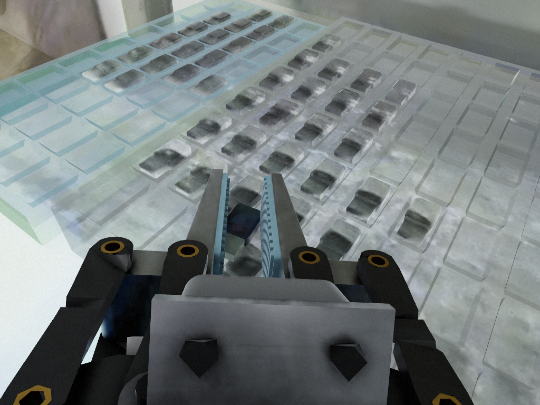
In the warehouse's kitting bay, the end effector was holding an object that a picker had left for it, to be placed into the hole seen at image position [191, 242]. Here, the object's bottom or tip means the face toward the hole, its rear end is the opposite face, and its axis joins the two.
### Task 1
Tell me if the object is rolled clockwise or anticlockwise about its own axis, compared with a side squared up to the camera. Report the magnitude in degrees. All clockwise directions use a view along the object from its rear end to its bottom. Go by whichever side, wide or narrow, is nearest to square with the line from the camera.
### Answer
24° clockwise
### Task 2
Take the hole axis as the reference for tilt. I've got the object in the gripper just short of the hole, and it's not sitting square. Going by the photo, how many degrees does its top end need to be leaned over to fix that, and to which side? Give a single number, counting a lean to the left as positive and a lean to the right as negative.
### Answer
4°
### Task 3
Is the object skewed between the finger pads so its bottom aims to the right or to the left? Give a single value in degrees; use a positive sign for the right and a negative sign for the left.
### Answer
1
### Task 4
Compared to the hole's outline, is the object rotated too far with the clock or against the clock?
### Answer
against
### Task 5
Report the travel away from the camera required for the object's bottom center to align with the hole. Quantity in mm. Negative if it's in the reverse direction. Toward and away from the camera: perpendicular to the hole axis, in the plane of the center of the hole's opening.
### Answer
3.7
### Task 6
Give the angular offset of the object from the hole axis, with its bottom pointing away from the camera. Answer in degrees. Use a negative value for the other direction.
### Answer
0
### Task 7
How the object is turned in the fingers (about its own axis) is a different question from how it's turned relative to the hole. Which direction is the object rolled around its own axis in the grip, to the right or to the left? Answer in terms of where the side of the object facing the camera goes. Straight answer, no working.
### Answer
left
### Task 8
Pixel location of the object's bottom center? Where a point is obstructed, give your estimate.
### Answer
[236, 236]
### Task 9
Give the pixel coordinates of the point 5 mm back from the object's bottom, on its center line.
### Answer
[236, 228]
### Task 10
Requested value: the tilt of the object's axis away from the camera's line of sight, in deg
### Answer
41
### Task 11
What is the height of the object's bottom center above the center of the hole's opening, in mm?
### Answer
5.5
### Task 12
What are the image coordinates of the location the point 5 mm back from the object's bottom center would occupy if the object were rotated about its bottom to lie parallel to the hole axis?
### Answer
[236, 229]
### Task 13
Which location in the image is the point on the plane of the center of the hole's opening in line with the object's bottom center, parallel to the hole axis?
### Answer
[236, 244]
